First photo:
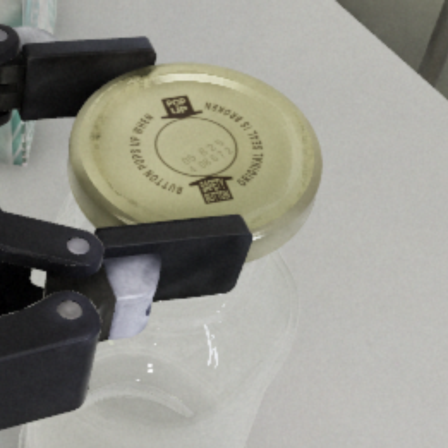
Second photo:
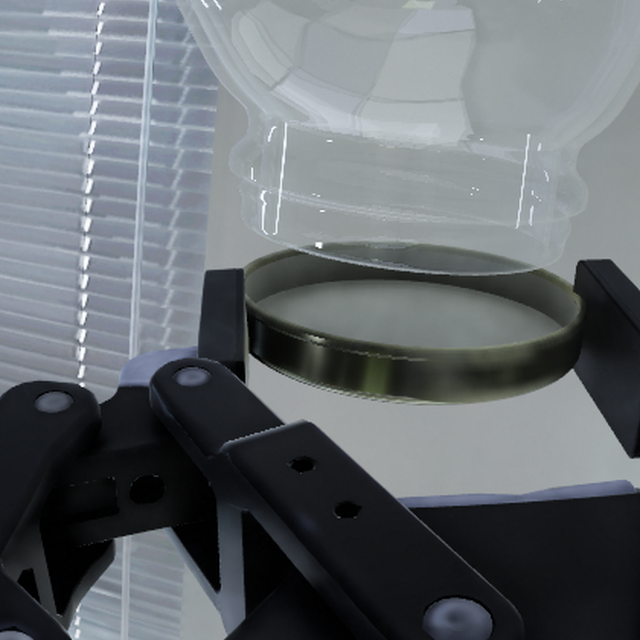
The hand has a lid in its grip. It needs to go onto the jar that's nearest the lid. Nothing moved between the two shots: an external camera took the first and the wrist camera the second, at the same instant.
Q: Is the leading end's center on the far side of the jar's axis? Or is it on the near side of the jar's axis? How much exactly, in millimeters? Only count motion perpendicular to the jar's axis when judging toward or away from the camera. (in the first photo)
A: far side, 7 mm
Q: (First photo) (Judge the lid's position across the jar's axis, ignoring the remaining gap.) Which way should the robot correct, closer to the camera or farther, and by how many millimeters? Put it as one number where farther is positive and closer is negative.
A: -7 mm
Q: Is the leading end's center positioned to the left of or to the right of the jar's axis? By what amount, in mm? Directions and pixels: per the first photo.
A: right, 4 mm
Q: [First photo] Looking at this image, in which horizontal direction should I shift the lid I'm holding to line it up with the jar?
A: To the left.
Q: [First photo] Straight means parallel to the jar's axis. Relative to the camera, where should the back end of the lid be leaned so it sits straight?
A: Toward the camera
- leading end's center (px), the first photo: (191, 172)
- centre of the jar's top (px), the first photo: (169, 215)
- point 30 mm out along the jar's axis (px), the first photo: (181, 140)
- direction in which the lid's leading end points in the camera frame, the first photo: [-0.03, 0.56, 0.83]
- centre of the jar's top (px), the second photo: (402, 232)
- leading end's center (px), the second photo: (411, 284)
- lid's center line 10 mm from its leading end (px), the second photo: (407, 334)
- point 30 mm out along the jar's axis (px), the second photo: (382, 389)
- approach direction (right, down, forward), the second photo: [0.08, -0.98, -0.18]
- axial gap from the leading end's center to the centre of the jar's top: 11 mm
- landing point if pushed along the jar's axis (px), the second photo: (419, 226)
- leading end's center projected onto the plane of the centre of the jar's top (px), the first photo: (186, 198)
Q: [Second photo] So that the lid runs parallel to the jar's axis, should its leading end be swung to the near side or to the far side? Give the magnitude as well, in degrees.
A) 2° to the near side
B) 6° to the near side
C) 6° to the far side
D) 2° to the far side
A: D
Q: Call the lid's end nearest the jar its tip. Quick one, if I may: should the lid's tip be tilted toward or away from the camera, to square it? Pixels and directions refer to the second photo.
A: Away
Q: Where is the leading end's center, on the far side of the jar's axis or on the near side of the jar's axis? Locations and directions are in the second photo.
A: far side
